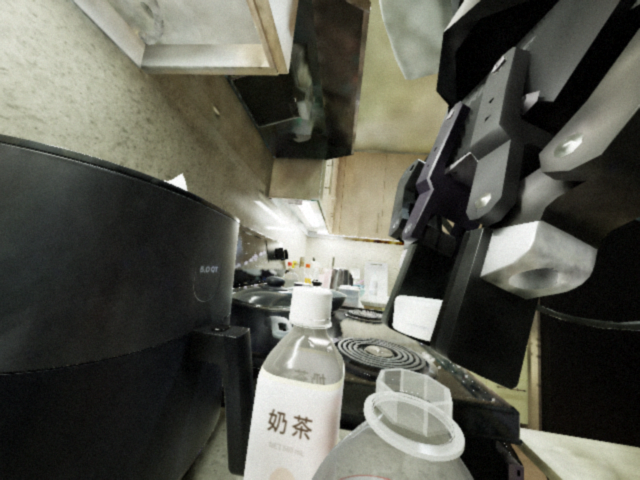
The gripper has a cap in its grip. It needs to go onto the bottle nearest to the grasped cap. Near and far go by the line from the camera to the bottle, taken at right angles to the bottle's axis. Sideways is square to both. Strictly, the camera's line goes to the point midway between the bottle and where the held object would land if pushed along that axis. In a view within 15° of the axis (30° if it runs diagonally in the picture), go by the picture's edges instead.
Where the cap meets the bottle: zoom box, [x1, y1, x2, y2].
[300, 270, 510, 480]
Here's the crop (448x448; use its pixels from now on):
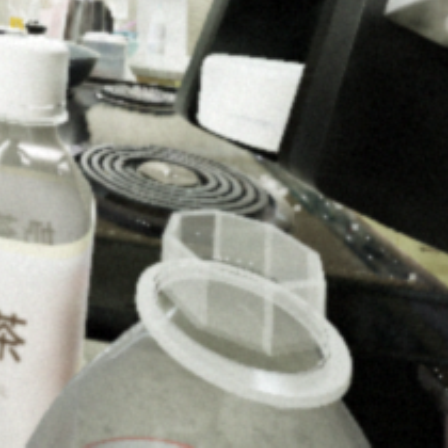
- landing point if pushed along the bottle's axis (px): (285, 240)
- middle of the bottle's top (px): (240, 243)
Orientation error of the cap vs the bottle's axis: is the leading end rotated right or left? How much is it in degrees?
0°
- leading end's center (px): (289, 139)
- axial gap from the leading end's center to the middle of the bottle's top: 15.3 mm
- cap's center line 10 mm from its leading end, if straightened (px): (291, 75)
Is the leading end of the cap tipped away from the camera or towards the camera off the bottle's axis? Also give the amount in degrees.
towards, 1°
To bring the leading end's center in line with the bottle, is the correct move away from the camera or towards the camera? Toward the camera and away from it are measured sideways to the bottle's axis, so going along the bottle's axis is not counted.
towards
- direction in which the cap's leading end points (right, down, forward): [-0.11, 0.99, -0.14]
